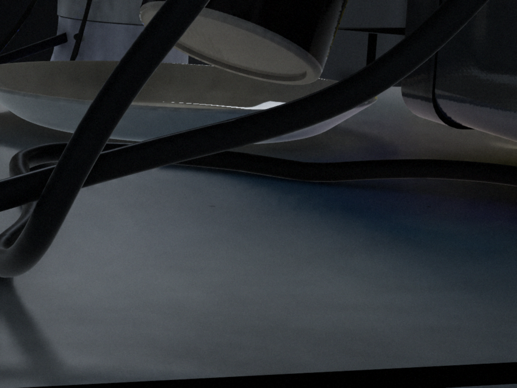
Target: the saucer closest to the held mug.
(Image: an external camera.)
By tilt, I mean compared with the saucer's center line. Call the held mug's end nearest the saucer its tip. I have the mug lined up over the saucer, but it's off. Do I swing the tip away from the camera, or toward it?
Away from the camera.
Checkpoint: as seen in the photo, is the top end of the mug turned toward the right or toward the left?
right
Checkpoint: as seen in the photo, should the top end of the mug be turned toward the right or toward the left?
left
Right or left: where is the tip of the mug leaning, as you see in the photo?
left
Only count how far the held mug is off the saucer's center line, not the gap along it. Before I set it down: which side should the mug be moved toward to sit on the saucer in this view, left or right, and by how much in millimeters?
Left, 24 millimeters
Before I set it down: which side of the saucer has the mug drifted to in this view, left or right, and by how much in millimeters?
Right, 24 millimeters
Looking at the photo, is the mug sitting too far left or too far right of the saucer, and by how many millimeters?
Too far right, 24 mm
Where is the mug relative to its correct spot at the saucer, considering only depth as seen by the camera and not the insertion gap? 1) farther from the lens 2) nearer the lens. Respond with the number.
2
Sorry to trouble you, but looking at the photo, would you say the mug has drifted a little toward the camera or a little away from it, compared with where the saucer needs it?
toward
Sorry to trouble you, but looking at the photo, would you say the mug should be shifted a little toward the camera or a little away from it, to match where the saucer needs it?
away
